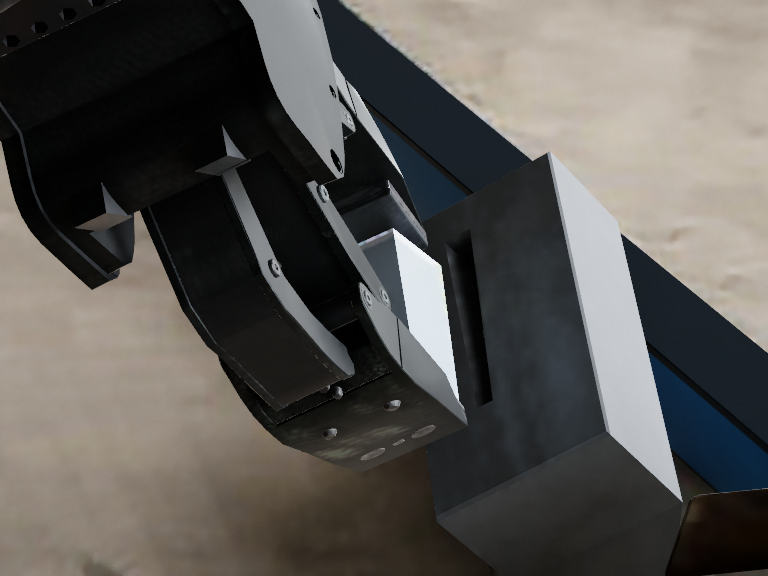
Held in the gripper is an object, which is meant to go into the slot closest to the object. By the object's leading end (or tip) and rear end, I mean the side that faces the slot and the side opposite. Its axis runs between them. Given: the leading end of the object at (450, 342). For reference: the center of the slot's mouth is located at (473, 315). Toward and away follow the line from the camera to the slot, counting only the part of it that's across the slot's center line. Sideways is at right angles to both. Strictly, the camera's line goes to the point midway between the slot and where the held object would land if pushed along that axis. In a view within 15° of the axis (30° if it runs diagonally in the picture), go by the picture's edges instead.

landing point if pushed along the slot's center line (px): (484, 373)
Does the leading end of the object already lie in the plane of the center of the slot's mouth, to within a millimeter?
no
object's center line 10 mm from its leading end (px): (425, 319)
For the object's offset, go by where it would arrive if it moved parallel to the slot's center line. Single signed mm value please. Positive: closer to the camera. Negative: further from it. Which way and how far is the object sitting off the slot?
16.3
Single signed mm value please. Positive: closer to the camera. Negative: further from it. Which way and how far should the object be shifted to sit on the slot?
-16.3
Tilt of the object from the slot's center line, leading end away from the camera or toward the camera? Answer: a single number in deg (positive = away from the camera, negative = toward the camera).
-0.7
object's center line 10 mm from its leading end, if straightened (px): (425, 320)
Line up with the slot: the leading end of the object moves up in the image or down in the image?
up
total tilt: 0.8°
